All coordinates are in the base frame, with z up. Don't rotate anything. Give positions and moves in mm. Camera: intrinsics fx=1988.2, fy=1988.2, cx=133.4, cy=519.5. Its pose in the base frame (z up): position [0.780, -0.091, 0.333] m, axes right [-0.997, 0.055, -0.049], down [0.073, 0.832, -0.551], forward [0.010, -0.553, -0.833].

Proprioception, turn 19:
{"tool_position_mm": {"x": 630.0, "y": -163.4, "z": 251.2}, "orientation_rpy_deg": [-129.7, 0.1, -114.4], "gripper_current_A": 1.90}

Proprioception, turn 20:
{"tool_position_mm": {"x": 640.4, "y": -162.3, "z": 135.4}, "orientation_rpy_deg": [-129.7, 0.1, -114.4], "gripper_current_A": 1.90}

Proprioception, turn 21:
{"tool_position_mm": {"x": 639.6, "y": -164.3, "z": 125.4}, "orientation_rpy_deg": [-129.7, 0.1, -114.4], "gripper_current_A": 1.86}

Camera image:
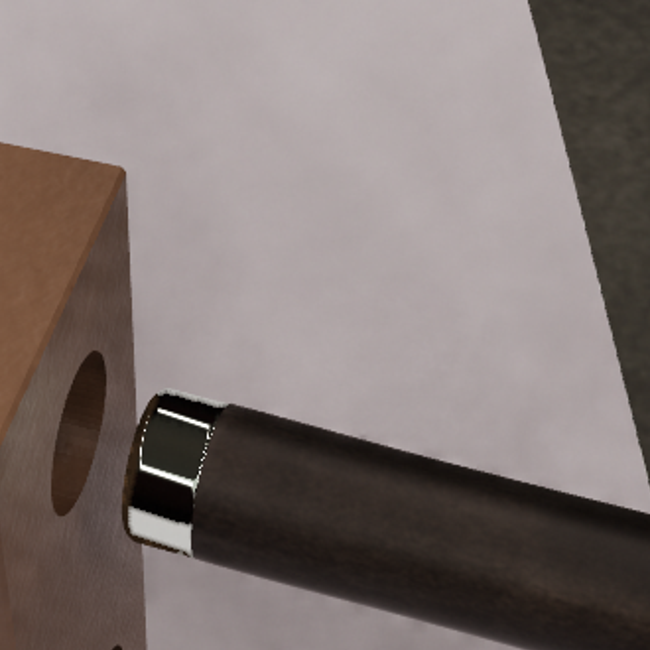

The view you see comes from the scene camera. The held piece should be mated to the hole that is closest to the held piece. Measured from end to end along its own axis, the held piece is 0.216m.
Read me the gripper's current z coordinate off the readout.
125.4
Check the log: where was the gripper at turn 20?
{"x": 640.4, "y": -162.3, "z": 135.4}
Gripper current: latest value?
1.86 A
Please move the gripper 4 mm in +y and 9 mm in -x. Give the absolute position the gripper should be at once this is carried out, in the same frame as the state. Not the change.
{"x": 630.6, "y": -160.3, "z": 125.4}
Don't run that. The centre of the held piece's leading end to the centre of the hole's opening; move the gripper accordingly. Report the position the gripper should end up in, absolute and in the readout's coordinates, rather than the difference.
{"x": 646.7, "y": -168.2, "z": 126.7}
